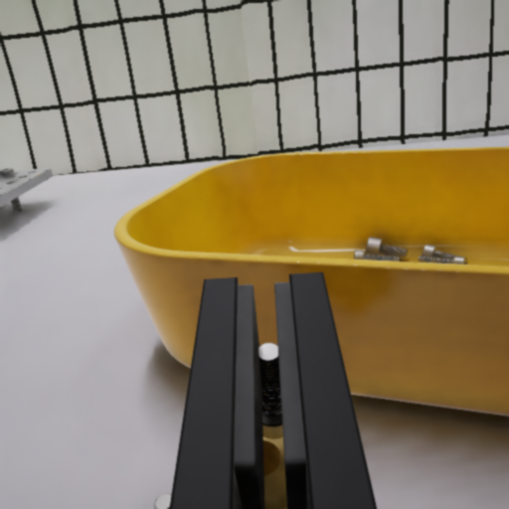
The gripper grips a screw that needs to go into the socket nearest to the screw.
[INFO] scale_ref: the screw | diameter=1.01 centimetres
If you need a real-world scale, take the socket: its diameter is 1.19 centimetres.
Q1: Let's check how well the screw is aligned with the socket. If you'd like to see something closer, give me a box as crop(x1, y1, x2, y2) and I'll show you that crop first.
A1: crop(190, 259, 440, 509)
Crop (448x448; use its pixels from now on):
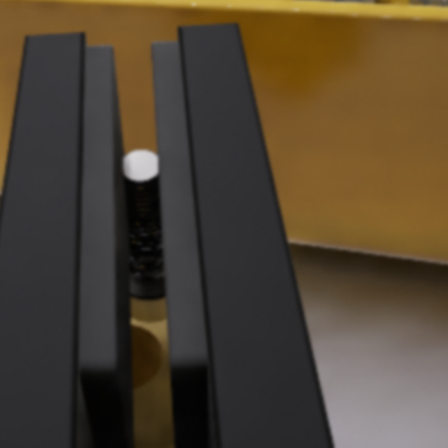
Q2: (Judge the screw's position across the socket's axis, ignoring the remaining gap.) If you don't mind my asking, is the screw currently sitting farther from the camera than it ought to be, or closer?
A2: farther
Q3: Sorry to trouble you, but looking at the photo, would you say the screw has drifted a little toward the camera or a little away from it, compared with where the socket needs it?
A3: away
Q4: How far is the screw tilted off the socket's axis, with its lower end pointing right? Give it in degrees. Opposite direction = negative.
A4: 0
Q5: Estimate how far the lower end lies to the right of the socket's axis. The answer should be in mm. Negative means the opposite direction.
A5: 5.2
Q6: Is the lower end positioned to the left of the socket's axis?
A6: no
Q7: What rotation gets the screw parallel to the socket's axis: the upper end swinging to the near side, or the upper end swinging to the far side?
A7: far side
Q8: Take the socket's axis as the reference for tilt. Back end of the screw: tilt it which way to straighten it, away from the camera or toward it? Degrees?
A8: Away from the camera, 15°
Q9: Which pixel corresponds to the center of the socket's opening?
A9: [120, 356]
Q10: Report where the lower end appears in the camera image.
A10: [150, 290]
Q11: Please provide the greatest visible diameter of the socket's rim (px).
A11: 85 px
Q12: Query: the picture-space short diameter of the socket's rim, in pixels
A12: 67 px
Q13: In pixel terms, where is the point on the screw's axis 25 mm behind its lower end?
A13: [141, 170]
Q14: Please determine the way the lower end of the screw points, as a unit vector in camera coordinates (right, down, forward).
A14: [0.07, 0.79, 0.61]
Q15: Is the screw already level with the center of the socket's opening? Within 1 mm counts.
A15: no
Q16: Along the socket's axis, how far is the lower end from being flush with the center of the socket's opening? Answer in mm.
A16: 9.8 mm
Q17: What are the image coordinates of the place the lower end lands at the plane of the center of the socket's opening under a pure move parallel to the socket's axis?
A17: [156, 344]
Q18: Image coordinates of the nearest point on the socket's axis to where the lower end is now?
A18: [114, 302]
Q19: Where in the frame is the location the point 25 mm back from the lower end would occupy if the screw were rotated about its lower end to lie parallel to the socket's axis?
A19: [134, 136]
